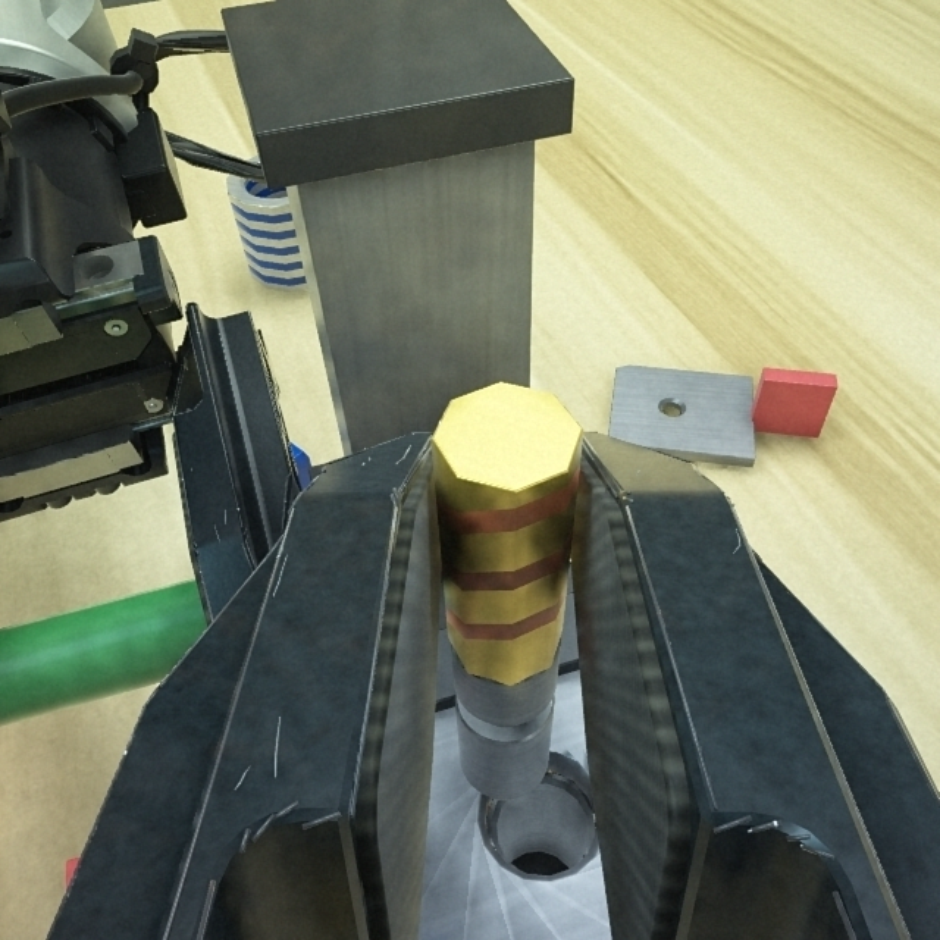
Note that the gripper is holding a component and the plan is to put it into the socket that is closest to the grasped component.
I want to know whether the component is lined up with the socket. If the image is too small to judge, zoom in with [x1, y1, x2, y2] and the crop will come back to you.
[250, 500, 670, 920]
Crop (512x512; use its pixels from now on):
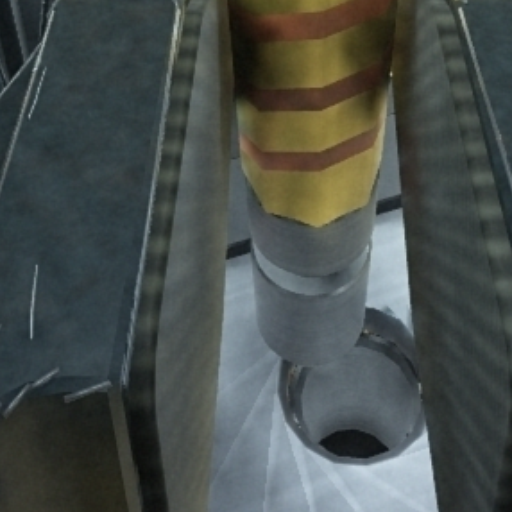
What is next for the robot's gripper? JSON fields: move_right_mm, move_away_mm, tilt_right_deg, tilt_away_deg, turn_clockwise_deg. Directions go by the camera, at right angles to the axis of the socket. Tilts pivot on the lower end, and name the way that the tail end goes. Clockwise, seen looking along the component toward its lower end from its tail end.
{"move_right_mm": 5.2, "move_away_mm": -5.8, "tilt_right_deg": -1, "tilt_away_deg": 0, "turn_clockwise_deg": 0}
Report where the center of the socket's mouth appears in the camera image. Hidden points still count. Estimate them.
[355, 382]
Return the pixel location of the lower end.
[310, 322]
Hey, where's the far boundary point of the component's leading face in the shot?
[311, 276]
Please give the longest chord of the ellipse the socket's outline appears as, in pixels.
152 px
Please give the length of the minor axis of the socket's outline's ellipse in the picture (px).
145 px
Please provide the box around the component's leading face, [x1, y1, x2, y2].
[261, 276, 358, 371]
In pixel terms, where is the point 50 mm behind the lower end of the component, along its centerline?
[312, 61]
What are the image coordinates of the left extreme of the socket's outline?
[280, 378]
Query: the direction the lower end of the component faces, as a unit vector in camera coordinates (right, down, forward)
[0.03, 0.66, 0.75]
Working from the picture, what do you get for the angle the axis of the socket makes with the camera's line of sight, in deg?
20 degrees
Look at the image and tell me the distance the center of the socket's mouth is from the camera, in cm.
12.5 cm
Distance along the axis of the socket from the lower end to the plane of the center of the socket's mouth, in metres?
0.0017 m
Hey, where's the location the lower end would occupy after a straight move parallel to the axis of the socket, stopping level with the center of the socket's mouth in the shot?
[310, 328]
